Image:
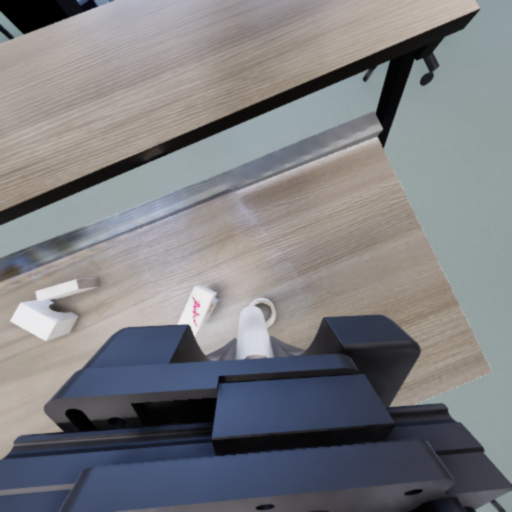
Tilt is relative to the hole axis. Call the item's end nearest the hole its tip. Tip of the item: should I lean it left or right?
Right.
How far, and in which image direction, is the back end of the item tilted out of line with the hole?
4° to the right
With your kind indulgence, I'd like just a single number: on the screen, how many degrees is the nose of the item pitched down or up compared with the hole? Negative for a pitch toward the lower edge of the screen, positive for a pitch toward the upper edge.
+7°
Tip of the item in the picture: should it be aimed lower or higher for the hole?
lower
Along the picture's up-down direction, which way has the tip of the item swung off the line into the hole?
Upward
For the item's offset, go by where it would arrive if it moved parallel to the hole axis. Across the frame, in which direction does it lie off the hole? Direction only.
left
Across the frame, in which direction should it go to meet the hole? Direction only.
right
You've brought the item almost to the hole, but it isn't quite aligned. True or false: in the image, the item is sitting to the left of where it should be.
True
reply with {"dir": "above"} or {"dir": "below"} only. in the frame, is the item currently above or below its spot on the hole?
{"dir": "above"}
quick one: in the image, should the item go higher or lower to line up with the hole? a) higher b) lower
b
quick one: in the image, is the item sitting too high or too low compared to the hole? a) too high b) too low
a
